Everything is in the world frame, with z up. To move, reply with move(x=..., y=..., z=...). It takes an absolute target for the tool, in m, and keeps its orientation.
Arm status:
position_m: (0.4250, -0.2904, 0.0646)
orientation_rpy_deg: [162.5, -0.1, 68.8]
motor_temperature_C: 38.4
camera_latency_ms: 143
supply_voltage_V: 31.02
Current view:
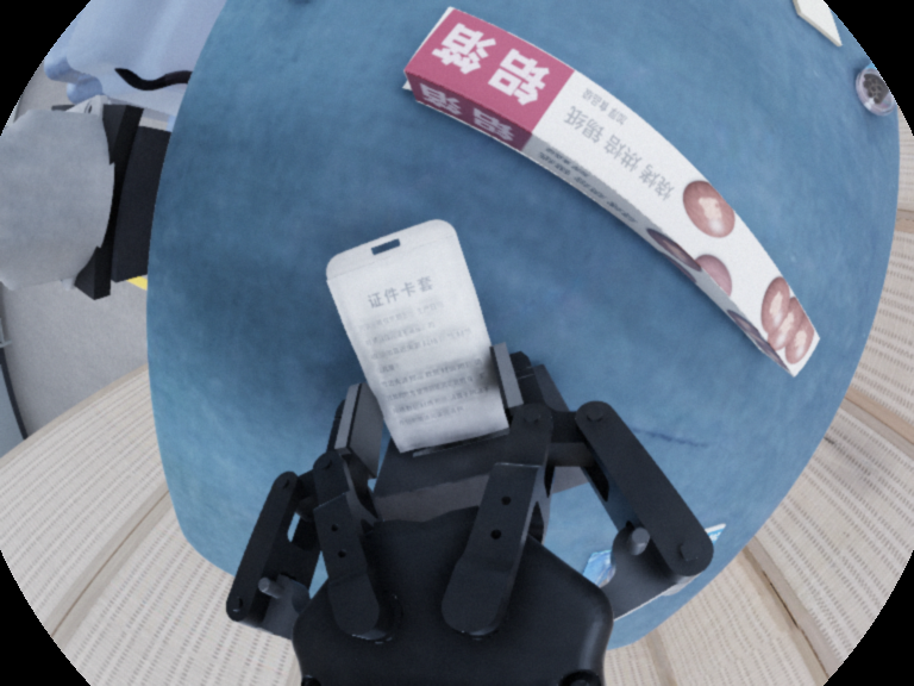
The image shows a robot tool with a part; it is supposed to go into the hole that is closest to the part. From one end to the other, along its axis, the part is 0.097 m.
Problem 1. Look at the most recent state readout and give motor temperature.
38.4 C
